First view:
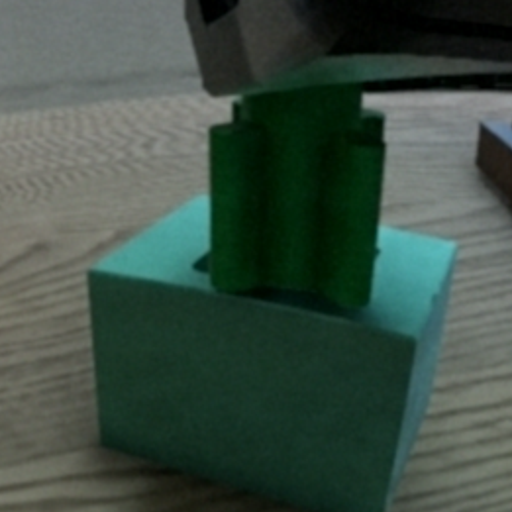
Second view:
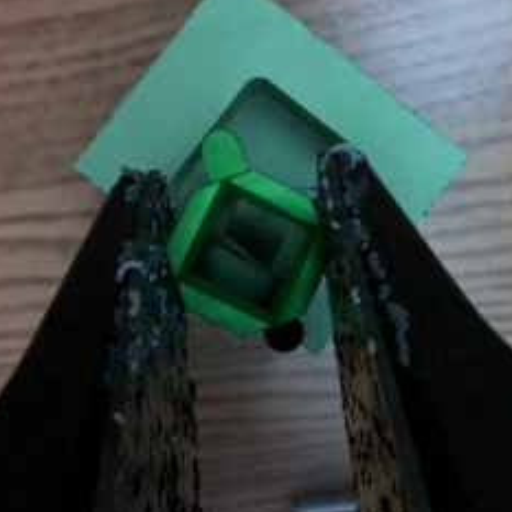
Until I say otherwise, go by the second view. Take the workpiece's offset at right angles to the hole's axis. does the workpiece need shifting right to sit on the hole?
yes
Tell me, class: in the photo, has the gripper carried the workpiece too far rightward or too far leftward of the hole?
It has carried it too far leftward.
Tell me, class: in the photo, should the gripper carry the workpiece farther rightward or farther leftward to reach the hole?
It should carry it farther rightward.
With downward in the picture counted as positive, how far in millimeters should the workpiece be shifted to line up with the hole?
-10 mm
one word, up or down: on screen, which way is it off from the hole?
down
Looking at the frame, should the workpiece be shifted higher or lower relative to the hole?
Higher
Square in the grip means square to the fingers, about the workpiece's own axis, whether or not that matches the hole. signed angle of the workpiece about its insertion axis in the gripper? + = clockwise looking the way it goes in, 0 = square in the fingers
+32°
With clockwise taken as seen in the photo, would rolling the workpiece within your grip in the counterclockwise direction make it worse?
No
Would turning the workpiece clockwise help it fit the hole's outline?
Yes.
